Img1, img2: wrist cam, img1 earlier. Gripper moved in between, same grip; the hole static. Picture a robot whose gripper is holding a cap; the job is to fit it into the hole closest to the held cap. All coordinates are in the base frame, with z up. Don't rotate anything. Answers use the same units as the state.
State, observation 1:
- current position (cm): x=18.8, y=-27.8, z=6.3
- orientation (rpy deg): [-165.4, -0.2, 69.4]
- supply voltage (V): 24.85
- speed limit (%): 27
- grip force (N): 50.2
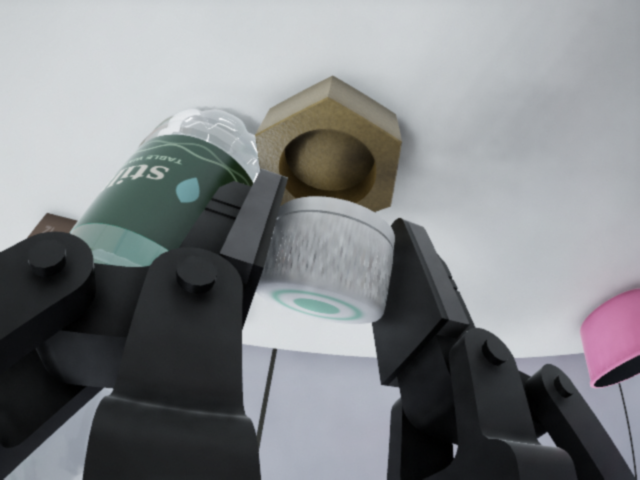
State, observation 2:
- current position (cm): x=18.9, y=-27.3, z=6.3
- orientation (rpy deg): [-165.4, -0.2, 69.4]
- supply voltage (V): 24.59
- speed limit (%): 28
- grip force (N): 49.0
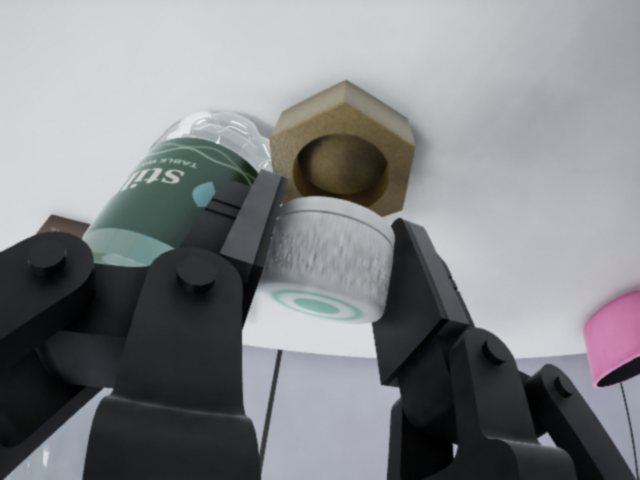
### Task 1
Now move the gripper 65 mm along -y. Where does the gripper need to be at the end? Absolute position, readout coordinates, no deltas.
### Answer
x=18.9, y=-33.8, z=6.3
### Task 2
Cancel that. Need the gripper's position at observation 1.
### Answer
x=18.8, y=-27.8, z=6.3
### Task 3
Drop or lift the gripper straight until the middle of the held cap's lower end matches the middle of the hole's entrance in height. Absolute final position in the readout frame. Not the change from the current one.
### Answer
x=18.9, y=-27.3, z=2.5
